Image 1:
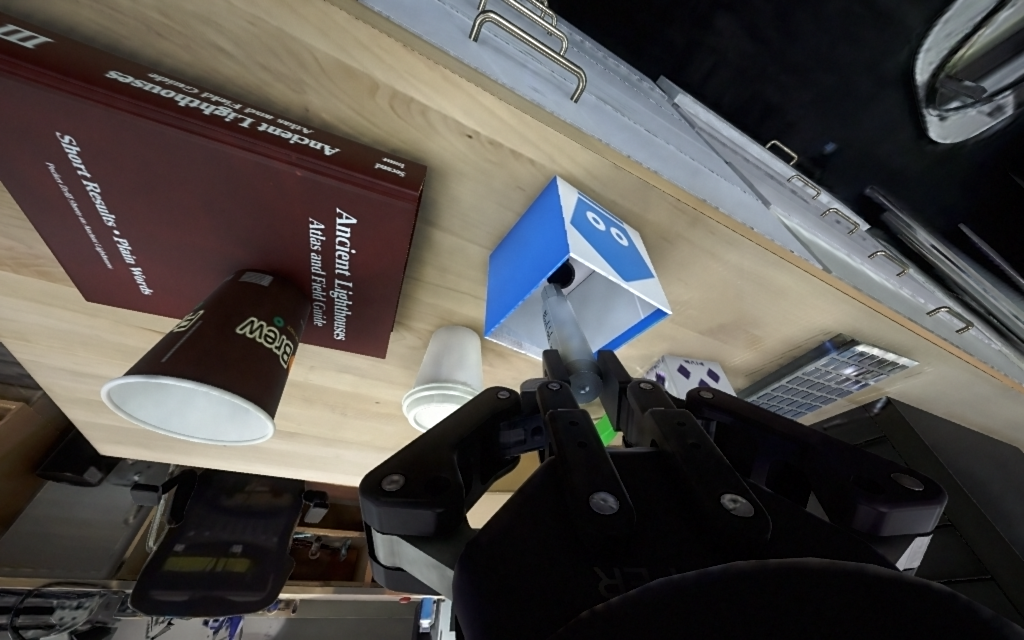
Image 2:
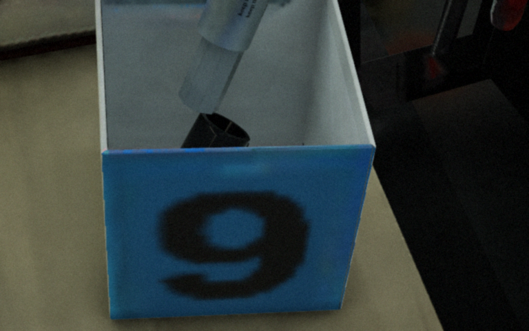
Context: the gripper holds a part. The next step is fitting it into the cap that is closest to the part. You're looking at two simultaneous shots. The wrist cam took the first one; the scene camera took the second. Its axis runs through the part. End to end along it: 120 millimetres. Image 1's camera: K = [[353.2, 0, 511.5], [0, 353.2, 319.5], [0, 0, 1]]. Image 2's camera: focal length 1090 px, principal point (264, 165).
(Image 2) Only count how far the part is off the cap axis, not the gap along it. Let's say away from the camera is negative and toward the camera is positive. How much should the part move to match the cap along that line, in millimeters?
-7.8 mm
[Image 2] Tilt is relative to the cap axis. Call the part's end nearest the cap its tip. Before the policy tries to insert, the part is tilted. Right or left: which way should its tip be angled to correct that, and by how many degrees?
Left, 6 degrees
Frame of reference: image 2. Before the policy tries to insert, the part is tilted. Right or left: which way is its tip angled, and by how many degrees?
Right, 6 degrees
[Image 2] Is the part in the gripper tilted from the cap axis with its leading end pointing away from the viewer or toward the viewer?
Away
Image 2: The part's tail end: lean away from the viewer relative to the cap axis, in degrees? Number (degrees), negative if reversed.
-13
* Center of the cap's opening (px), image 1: (560, 274)
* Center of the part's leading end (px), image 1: (551, 293)
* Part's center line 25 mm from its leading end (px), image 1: (556, 305)
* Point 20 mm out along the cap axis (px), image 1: (563, 275)
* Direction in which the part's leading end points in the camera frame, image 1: [-0.02, -0.40, 0.91]
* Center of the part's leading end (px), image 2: (198, 102)
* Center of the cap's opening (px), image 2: (225, 125)
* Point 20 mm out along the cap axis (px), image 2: (251, 81)
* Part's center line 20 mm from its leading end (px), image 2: (217, 57)
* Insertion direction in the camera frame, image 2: [-0.50, 0.82, 0.27]
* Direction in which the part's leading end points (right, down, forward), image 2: [-0.38, 0.79, 0.48]
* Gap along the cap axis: 4.5 mm
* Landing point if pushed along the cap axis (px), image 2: (192, 112)
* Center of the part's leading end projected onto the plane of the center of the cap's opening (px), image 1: (551, 293)
